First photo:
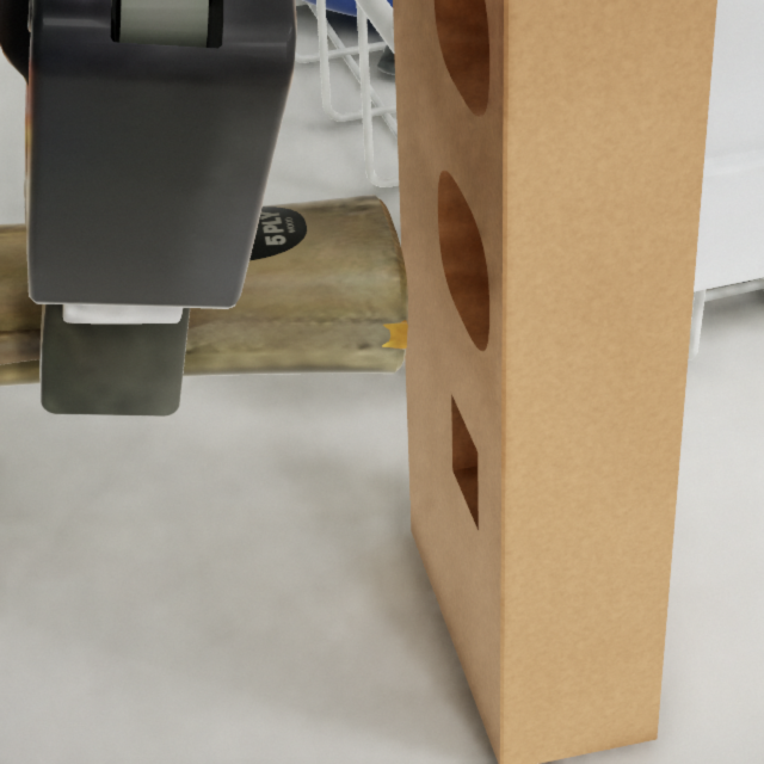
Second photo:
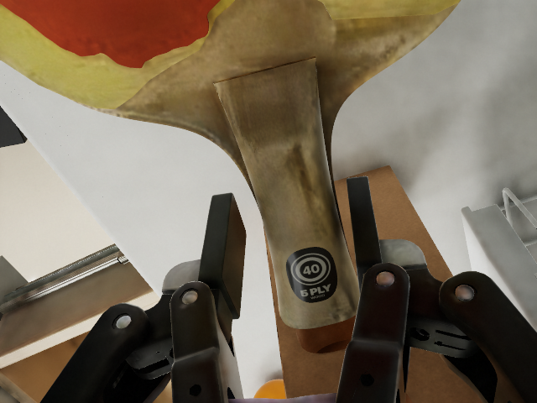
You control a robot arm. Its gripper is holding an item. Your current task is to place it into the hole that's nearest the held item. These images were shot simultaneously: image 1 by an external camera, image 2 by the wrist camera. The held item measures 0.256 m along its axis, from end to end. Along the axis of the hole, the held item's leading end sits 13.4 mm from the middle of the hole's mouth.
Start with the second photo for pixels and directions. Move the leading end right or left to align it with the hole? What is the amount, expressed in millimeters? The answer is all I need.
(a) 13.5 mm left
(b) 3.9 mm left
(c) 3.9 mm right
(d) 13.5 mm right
c
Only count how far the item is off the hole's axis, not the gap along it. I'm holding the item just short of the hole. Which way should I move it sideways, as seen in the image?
Right.
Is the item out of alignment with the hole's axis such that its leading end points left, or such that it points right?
left
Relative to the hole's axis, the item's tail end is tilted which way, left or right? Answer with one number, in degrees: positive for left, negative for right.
-4
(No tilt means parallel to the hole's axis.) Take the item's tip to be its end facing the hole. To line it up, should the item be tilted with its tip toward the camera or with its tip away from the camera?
Tilt it 5° with its tip toward the camera.
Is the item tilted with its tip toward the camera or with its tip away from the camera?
It's tilted 5° with its tip away from the camera.
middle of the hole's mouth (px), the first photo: (462, 259)
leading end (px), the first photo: (393, 282)
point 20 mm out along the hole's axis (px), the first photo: (352, 276)
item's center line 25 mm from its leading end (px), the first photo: (249, 288)
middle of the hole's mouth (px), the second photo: (337, 323)
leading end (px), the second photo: (321, 302)
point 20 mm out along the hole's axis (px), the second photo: (326, 288)
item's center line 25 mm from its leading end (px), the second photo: (311, 257)
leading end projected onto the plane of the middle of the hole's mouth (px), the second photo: (328, 325)
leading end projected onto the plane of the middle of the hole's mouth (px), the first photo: (468, 271)
